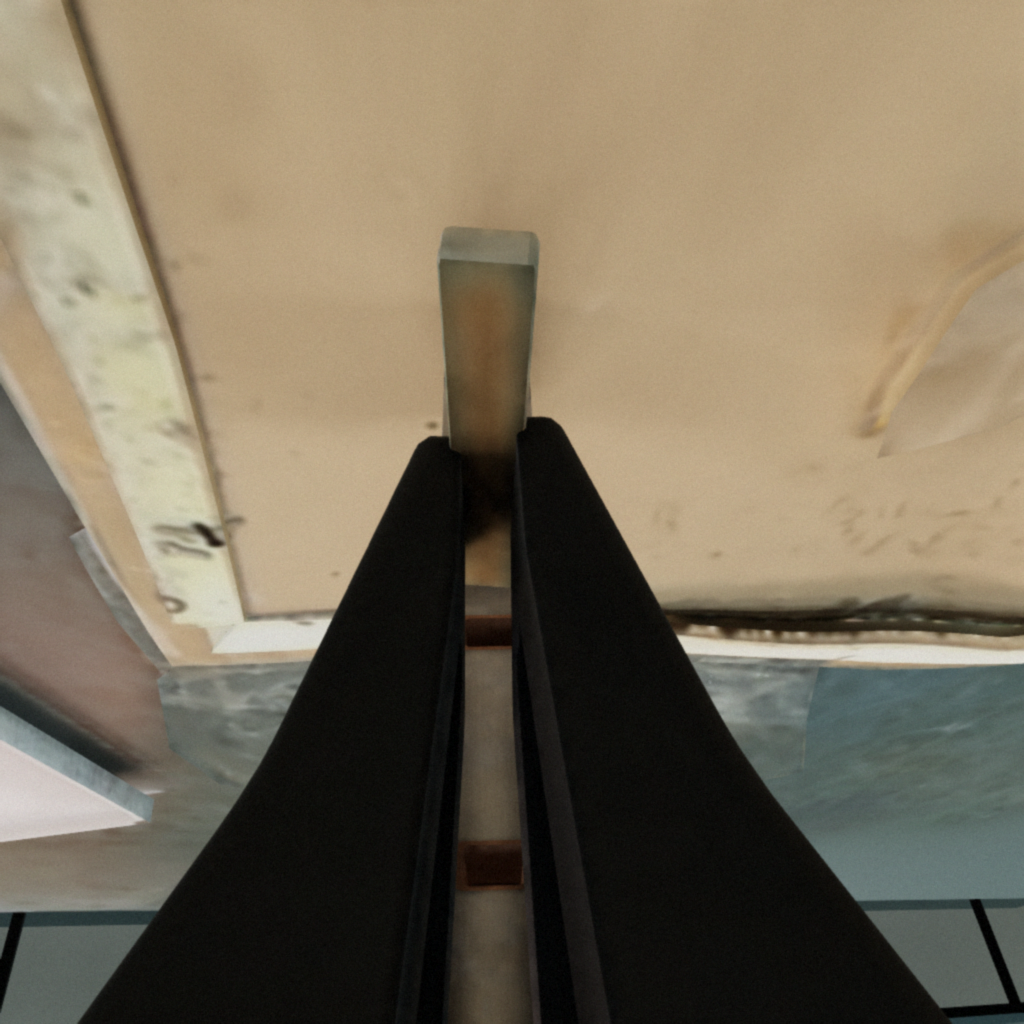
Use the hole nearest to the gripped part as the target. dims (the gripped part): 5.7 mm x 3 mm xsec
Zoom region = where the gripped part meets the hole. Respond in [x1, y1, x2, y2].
[340, 340, 710, 710]
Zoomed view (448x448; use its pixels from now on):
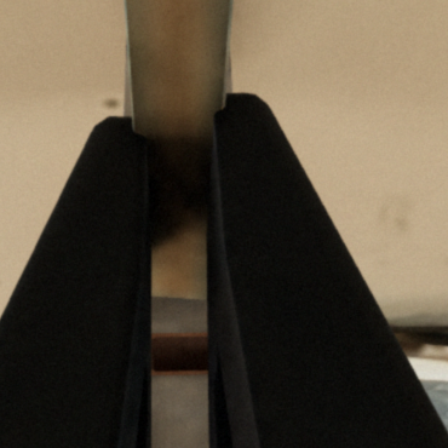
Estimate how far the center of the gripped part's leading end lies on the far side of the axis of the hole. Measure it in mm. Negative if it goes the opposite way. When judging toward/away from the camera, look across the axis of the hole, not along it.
0
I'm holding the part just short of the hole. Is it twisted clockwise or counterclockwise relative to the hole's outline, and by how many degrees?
Clockwise, 5 degrees.
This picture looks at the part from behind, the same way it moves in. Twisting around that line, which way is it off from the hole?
Clockwise.
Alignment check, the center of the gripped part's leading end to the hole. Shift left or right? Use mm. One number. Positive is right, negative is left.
0
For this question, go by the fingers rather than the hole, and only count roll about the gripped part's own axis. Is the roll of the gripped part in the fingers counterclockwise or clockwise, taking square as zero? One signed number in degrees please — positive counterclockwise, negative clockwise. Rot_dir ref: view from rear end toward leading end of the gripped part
-5
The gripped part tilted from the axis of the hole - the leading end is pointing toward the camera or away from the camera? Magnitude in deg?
away, 7°
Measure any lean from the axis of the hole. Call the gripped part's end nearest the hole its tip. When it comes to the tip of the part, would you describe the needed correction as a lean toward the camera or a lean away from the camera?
Toward
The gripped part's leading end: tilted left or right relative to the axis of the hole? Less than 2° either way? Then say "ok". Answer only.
ok
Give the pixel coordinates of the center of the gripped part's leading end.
(178, 284)
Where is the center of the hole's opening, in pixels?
(182, 353)
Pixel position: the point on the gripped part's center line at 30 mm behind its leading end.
(179, 67)
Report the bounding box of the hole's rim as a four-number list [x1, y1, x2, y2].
[149, 336, 216, 371]
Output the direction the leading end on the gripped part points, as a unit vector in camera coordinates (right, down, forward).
[-0.03, 0.49, 0.87]
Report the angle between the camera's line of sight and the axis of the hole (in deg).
28°
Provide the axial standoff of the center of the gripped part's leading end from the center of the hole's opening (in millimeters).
12 mm
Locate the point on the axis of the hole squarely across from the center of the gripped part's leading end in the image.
(181, 286)
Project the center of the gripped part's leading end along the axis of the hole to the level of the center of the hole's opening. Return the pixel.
(179, 351)
